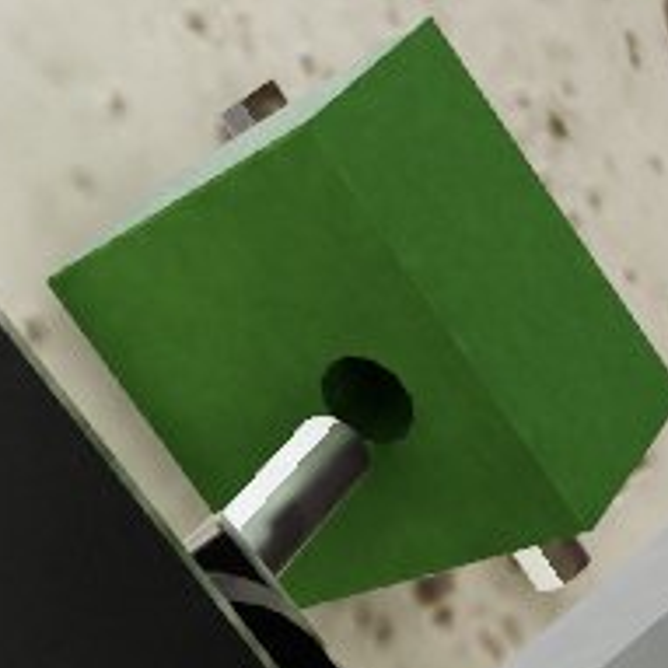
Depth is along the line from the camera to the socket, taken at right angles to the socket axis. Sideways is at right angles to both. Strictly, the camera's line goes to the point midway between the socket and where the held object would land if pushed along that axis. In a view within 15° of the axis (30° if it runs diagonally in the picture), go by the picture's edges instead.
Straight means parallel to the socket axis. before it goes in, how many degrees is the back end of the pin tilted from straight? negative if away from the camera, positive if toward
-4°
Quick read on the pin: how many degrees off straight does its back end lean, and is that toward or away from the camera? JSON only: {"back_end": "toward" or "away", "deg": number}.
{"back_end": "away", "deg": 4}
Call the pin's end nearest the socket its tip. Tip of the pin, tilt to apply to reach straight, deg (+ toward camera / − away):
-4°
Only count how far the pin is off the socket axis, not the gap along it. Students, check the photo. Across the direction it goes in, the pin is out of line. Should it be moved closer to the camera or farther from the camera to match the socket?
Closer
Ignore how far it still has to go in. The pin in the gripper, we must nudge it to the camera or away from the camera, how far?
To the camera, 8 mm.
